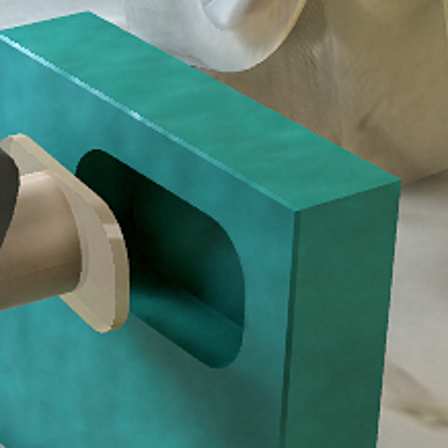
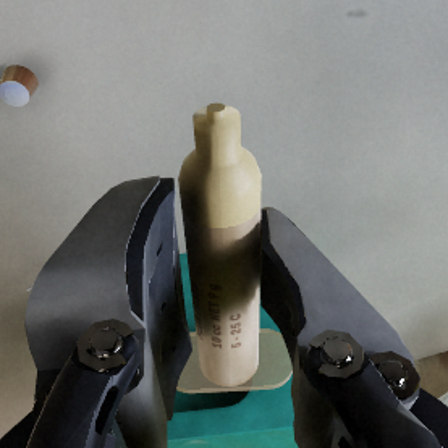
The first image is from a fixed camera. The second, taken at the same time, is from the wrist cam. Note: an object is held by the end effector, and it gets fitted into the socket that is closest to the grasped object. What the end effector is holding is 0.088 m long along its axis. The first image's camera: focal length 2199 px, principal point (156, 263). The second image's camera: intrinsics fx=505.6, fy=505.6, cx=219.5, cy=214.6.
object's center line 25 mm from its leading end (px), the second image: (226, 310)
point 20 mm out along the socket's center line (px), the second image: (172, 342)
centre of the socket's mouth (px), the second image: (186, 376)

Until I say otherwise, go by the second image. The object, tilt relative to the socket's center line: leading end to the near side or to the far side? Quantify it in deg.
1° to the near side
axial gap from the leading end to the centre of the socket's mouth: 5.5 mm
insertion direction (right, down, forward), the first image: [0.81, -0.24, 0.53]
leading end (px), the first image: (66, 229)
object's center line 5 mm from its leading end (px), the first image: (36, 237)
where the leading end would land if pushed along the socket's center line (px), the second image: (231, 370)
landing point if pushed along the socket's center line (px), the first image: (97, 220)

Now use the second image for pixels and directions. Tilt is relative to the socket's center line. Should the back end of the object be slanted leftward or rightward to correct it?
It should be slanted leftward.

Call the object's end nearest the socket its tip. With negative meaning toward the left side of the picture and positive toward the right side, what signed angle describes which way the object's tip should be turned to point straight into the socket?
+8°
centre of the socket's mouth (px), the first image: (154, 256)
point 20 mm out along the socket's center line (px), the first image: (38, 291)
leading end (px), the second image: (229, 361)
